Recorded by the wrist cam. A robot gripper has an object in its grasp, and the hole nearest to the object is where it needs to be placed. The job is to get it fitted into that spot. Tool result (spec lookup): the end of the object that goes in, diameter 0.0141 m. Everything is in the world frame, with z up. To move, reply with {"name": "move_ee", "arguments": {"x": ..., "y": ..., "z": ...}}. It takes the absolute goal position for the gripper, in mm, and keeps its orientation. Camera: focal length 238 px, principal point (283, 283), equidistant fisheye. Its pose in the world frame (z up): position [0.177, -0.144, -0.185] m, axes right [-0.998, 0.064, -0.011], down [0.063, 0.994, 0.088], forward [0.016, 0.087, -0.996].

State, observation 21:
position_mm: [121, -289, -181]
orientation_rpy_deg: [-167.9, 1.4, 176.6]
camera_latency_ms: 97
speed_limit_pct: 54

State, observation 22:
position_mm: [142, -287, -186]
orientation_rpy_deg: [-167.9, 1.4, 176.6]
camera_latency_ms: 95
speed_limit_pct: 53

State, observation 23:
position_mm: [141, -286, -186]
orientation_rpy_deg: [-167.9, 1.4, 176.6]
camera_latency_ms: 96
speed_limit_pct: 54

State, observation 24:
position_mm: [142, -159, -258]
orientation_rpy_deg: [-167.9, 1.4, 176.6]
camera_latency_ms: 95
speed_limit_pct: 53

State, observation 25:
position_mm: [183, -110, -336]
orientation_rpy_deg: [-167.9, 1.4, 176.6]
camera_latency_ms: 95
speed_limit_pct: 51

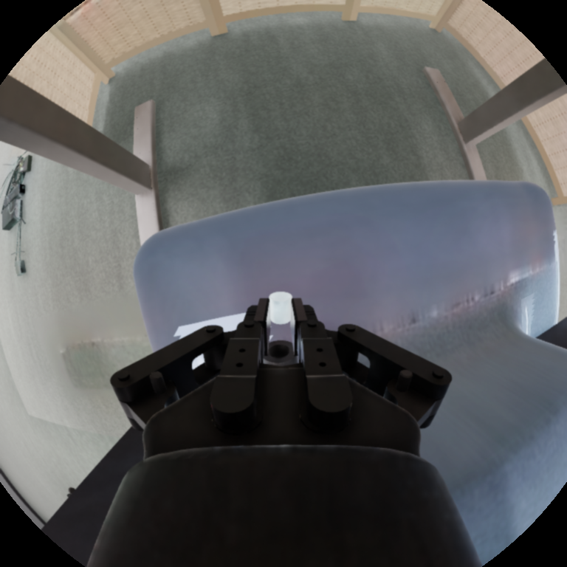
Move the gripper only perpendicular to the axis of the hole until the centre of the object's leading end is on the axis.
{"name": "move_ee", "arguments": {"x": 186, "y": -109, "z": -333}}

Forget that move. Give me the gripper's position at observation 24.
[142, -159, -258]
